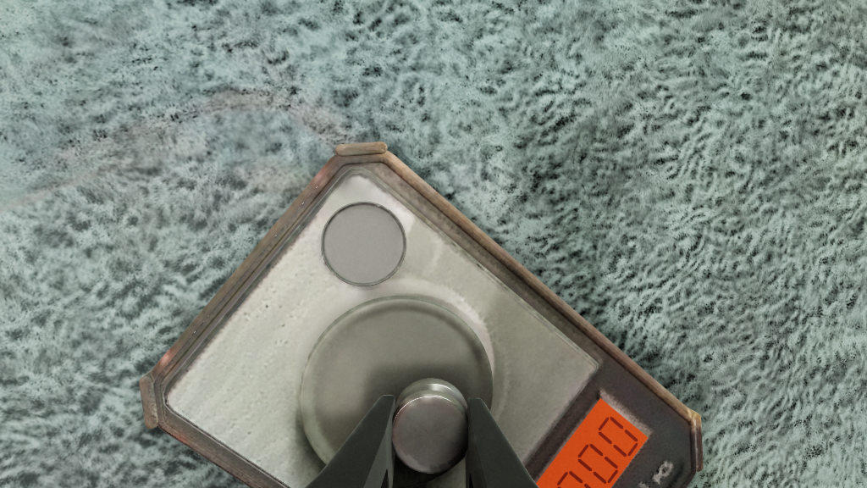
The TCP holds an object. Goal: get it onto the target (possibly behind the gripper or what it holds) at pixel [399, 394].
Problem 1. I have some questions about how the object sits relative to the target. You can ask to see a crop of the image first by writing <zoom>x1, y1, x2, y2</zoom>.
<zoom>170, 28, 630, 488</zoom>
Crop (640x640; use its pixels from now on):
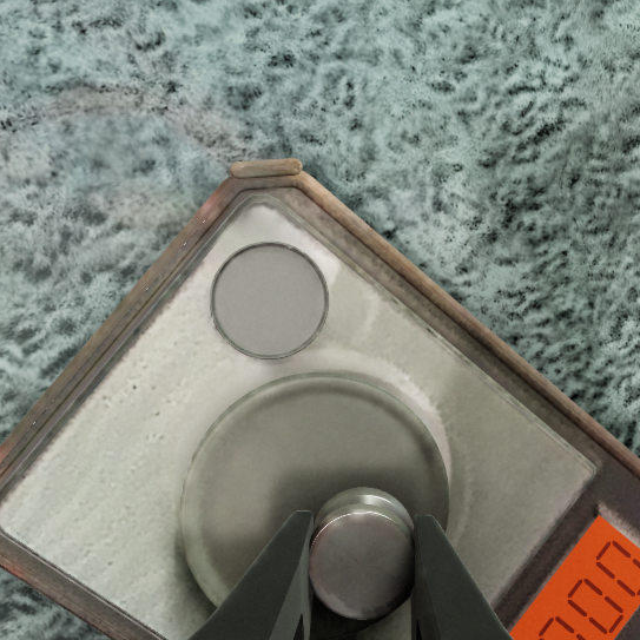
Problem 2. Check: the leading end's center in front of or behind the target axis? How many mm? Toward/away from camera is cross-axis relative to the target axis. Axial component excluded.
behind, 6 mm
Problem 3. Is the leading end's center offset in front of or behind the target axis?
behind
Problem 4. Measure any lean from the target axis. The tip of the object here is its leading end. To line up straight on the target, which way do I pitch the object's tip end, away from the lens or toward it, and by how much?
Toward the lens, 5°
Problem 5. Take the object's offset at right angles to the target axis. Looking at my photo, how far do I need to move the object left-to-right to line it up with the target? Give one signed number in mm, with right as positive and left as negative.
-5 mm
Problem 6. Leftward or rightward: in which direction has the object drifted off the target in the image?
Rightward
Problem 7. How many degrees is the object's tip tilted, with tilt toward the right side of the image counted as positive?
11°
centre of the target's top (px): [319, 509]
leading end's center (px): [363, 536]
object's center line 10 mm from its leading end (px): [361, 563]
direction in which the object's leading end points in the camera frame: [0.02, -0.05, 1.00]
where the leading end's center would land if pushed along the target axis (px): [359, 528]
